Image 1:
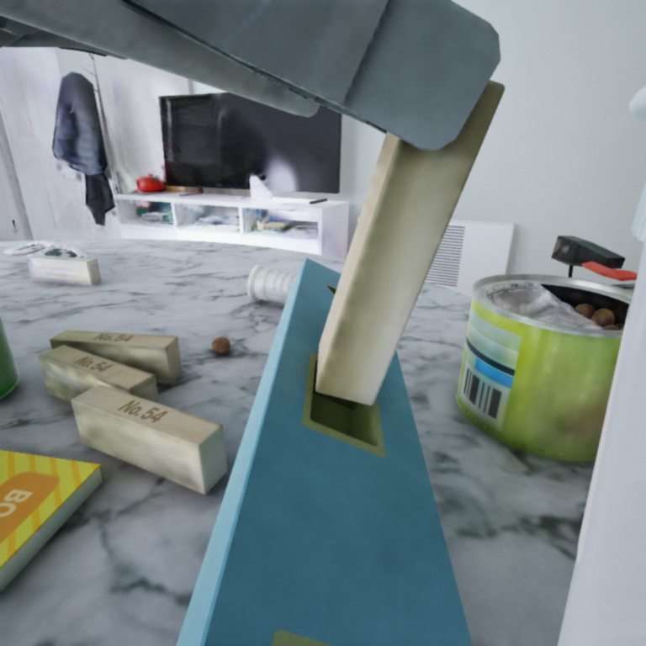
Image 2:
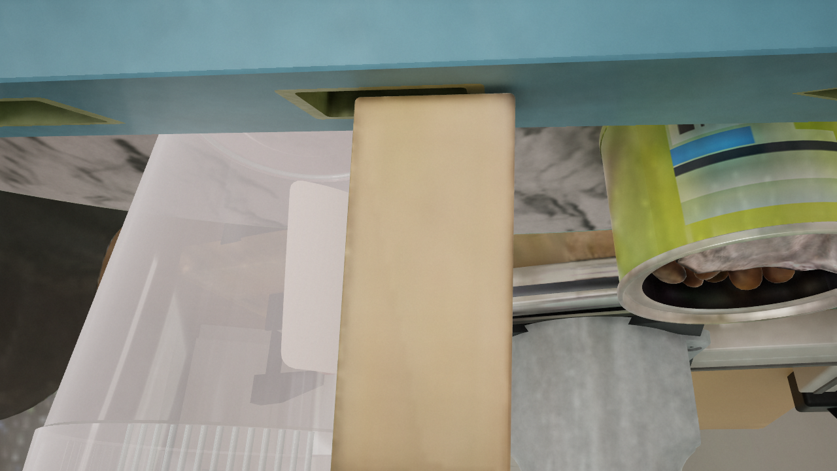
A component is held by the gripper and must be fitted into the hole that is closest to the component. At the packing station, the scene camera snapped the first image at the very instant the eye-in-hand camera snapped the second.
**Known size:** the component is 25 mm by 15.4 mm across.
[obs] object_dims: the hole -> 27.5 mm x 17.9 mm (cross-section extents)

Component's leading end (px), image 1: (343, 373)
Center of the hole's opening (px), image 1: (343, 398)
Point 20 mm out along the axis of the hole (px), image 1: (380, 338)
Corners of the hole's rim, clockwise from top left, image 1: (315, 359), (370, 382), (378, 447), (309, 419)
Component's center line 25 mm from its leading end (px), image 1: (371, 293)
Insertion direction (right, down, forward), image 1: [-0.43, 0.81, 0.40]
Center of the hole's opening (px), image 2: (389, 104)
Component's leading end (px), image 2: (438, 112)
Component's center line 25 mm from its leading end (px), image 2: (433, 261)
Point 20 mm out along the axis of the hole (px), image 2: (387, 220)
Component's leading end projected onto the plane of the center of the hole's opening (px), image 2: (439, 101)
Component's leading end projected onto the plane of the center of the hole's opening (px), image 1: (339, 378)
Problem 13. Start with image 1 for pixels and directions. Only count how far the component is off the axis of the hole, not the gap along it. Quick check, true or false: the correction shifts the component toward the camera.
True
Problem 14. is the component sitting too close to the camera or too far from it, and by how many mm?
too far from the camera, 8.0 mm
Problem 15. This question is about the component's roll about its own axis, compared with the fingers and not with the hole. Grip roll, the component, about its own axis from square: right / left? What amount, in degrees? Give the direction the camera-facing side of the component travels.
9° right
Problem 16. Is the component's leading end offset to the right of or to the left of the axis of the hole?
Left
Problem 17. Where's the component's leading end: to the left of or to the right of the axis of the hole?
Left
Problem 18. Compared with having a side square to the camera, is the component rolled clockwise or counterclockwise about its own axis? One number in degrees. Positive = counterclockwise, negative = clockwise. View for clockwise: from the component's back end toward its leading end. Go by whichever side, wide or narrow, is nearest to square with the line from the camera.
12
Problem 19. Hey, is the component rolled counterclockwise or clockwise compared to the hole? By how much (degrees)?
1° counterclockwise
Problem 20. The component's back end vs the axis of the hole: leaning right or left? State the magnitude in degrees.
9° left
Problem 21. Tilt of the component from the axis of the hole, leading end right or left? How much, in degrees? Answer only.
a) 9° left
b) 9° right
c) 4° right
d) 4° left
b
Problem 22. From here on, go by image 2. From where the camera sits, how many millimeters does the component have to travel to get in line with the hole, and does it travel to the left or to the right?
8.4 mm, to the left
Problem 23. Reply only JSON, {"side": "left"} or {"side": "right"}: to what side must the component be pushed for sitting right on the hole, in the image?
{"side": "left"}
